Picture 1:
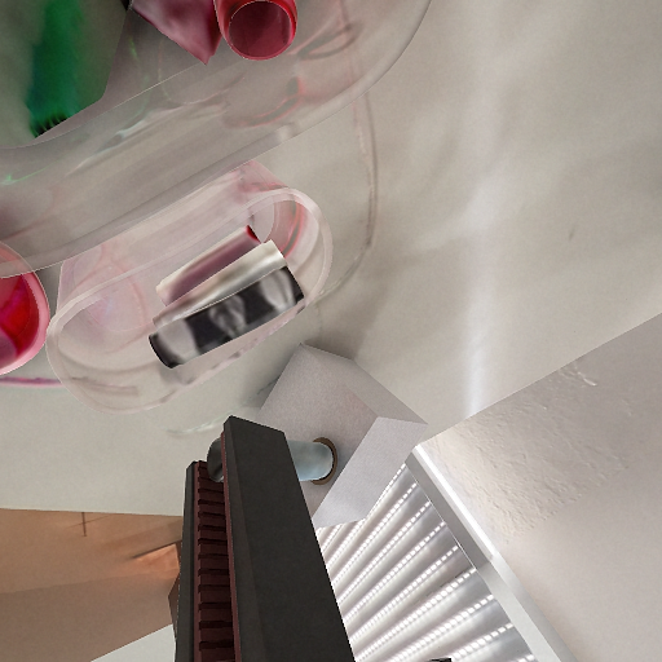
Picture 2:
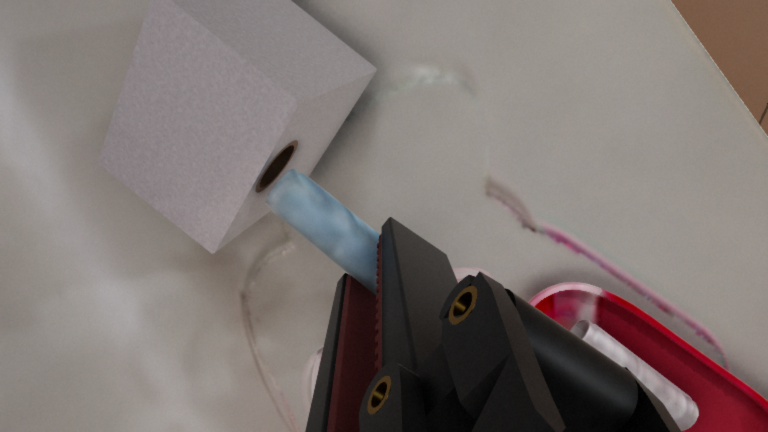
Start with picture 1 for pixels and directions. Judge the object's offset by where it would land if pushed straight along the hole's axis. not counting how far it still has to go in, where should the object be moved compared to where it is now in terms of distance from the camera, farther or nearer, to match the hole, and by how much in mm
farther, 4.3 mm
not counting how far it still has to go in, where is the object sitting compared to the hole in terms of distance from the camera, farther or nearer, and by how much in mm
nearer, 4.3 mm
